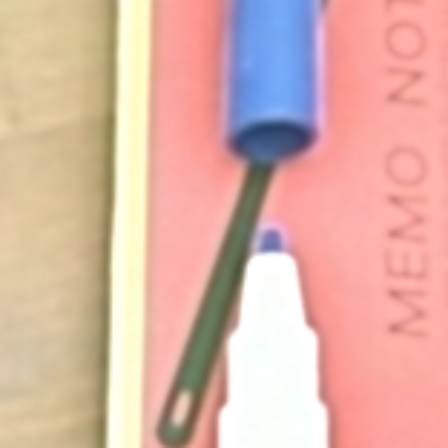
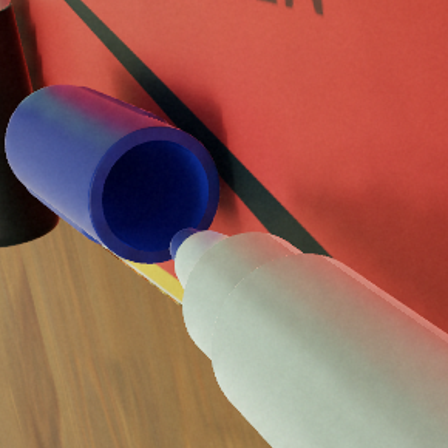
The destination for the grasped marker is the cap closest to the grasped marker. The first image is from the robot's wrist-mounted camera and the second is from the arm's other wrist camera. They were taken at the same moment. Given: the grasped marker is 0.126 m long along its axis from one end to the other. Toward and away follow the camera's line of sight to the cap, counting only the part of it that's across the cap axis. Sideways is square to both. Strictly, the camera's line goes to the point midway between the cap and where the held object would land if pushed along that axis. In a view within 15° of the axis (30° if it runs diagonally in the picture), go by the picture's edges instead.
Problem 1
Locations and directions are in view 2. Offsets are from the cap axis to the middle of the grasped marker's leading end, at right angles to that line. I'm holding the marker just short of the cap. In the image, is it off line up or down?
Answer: down

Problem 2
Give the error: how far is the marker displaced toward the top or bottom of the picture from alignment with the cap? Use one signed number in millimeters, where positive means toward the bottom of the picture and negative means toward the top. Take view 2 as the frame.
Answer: +2.7 mm

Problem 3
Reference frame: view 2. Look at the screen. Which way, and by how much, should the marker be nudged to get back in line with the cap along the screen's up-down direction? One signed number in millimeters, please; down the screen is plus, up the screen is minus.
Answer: -2.7 mm

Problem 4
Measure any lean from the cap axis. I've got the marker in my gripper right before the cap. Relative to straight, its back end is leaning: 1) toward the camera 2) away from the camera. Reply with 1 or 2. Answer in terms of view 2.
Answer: 1

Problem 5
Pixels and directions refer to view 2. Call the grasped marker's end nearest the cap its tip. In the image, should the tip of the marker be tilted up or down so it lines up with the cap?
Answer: down

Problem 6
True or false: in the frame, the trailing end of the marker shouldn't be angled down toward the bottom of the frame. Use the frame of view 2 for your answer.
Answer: True

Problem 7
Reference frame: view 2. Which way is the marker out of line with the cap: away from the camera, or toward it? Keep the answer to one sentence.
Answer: It is out of line toward the camera.

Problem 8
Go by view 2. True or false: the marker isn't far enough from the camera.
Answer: True
